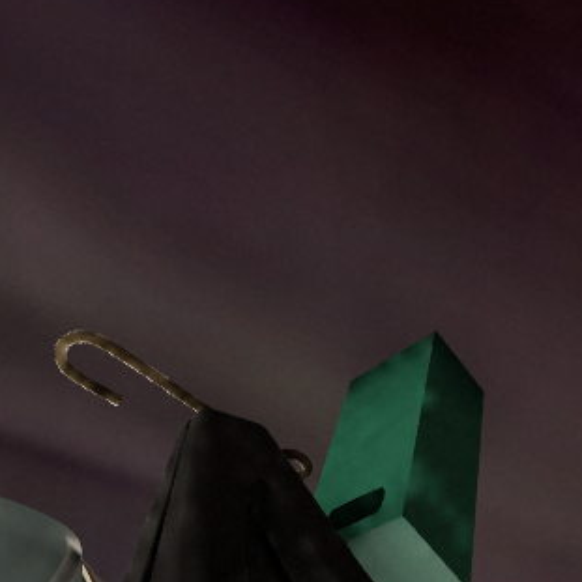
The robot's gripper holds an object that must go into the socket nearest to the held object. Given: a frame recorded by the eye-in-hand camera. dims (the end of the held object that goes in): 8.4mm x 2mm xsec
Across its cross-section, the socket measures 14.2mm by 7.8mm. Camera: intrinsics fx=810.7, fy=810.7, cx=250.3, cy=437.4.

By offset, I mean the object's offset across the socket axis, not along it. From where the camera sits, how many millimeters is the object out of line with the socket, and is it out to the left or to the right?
2 mm, to the left
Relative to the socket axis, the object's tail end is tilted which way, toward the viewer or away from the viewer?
Toward
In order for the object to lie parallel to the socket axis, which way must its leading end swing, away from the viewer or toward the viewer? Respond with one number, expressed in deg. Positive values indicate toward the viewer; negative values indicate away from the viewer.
4
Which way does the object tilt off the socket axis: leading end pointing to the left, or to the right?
Right
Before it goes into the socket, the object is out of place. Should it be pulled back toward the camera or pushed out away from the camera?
Pulled back
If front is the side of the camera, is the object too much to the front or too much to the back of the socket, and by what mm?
Too much to the back, 2 mm.
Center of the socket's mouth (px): [353, 510]
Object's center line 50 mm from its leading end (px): [70, 329]
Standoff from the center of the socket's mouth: 11 mm
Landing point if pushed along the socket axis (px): [342, 515]
